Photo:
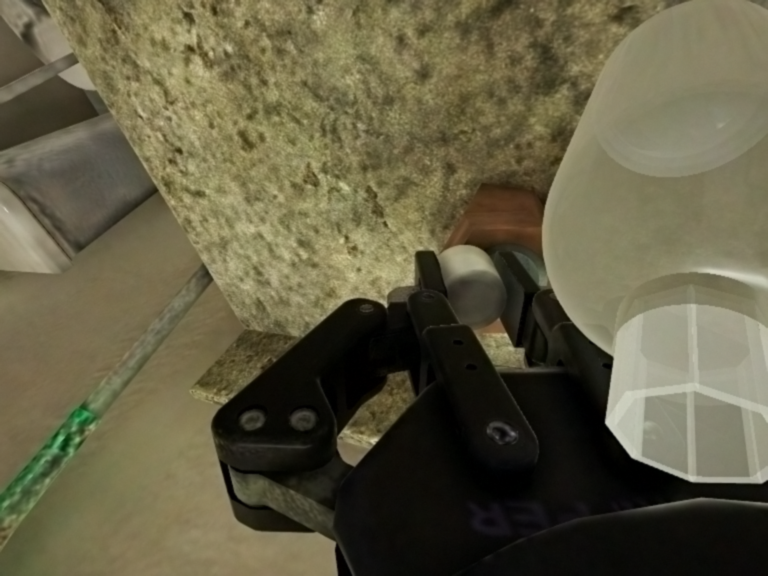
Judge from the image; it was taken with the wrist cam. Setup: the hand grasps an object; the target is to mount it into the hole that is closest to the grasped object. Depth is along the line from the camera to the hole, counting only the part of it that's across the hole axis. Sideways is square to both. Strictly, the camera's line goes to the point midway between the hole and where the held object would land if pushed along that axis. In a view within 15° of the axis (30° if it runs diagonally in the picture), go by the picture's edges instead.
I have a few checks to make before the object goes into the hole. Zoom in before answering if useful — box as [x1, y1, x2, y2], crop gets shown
[370, 140, 610, 380]
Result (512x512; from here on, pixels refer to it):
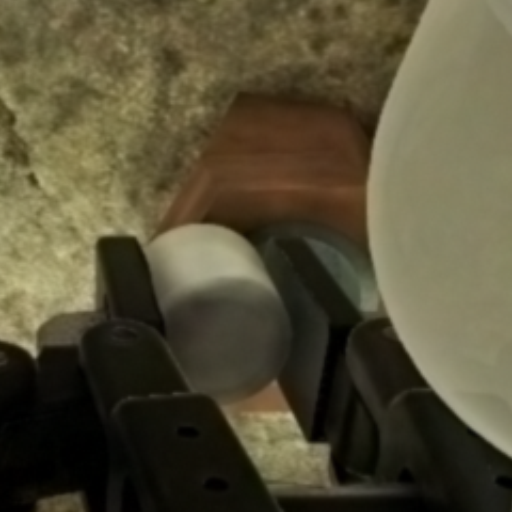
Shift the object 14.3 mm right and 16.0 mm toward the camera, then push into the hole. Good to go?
Not yet. That move goes the wrong way. Tilt the object's back end 4° toward the camera, pivoting on its leading end. Move the object 14.3 mm right and 16.0 mm away from the camera. Then push it straight in.
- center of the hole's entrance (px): [286, 306]
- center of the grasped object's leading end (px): [195, 287]
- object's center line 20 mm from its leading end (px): [213, 337]
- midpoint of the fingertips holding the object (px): [194, 284]
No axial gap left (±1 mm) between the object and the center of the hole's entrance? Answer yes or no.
no
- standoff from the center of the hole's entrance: 9.0 mm
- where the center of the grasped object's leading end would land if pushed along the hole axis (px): [189, 270]
